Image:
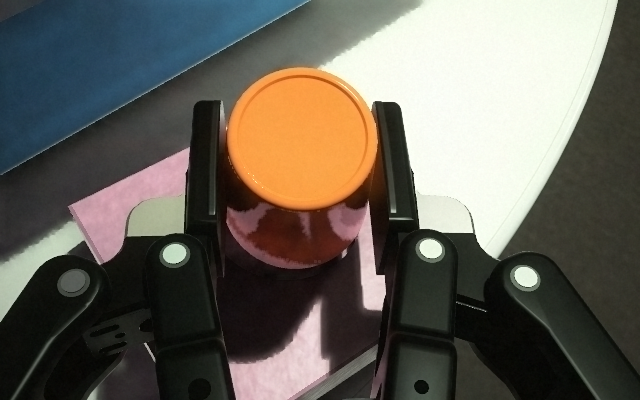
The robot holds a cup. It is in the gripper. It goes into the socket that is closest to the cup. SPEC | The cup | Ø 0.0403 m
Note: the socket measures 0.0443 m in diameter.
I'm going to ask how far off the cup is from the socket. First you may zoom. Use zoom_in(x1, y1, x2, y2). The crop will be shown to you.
zoom_in(100, 0, 480, 380)
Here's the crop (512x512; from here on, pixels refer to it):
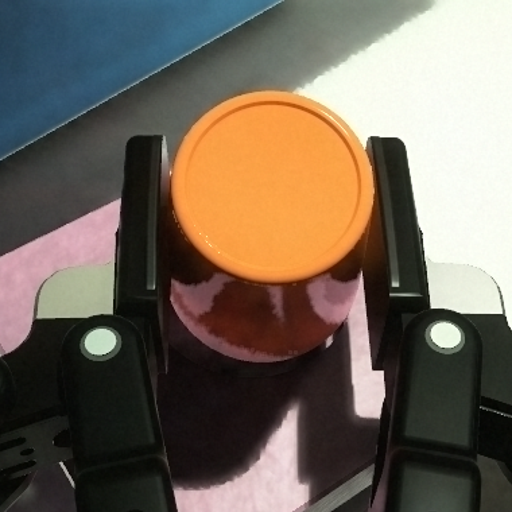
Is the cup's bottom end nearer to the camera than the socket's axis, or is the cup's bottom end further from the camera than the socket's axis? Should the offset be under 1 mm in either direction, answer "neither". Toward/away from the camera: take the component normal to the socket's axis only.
neither
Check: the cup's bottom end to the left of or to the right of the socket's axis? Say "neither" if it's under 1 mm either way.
Right
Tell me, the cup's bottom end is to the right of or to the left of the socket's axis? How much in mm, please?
2.3 mm right
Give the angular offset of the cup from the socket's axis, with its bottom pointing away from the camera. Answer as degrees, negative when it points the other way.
16
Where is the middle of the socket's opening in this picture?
(250, 280)
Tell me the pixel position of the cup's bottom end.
(262, 265)
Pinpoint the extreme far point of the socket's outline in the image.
(258, 194)
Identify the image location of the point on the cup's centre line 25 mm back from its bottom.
(266, 233)
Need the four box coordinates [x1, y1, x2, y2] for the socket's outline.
[145, 194, 352, 377]
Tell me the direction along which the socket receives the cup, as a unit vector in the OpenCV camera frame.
[-0.09, 0.49, 0.87]
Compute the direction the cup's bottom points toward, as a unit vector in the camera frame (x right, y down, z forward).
[-0.07, 0.22, 0.97]
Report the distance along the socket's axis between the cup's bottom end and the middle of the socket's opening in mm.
7.5 mm
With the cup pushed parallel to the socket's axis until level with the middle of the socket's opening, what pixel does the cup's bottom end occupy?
(260, 282)
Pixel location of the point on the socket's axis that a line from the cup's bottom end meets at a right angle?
(251, 263)
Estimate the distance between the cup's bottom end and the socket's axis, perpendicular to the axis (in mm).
2.3
